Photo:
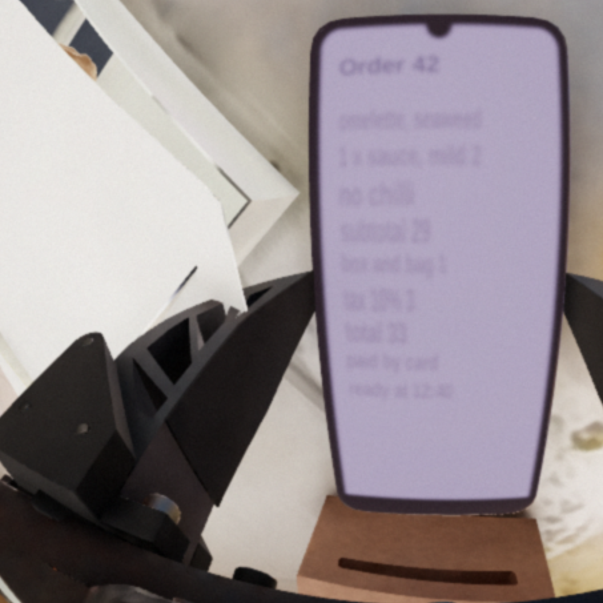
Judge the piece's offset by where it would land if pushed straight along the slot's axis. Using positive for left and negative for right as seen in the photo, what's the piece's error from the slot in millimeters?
+4 mm
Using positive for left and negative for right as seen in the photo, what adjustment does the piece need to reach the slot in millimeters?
-4 mm
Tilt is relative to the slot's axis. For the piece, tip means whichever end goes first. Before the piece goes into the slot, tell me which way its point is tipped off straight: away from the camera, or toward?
Away
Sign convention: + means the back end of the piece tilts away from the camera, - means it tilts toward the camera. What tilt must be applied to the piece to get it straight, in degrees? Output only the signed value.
+3
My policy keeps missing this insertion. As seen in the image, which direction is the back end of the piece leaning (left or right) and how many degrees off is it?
Left, 8 degrees
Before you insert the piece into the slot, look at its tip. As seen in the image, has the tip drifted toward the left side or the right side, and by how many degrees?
The right side, 8 degrees
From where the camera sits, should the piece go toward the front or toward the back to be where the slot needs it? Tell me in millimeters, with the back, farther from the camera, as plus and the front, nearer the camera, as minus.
-5 mm
